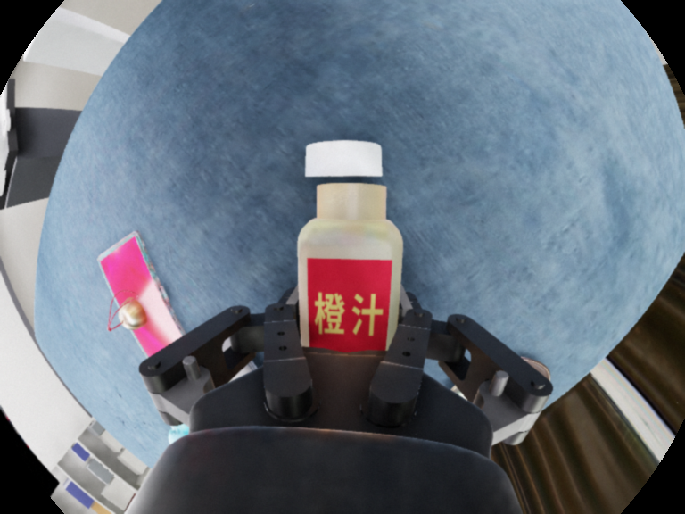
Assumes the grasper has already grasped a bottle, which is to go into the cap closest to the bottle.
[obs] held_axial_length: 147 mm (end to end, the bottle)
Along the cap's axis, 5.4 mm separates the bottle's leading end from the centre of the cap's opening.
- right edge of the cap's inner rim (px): (378, 176)
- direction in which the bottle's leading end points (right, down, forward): [0.01, -0.98, -0.18]
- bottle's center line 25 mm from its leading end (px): (350, 235)
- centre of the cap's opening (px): (343, 175)

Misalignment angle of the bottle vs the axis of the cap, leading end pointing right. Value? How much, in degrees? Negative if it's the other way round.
1

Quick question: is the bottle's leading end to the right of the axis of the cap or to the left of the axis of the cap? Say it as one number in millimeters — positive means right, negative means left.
4.0

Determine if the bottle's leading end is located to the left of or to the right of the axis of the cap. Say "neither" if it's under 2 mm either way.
right
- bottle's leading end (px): (351, 186)

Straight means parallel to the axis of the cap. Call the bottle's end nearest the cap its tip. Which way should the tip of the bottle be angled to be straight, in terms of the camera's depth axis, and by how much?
Toward the camera, 7°

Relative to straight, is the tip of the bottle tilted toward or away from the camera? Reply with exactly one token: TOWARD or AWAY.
AWAY
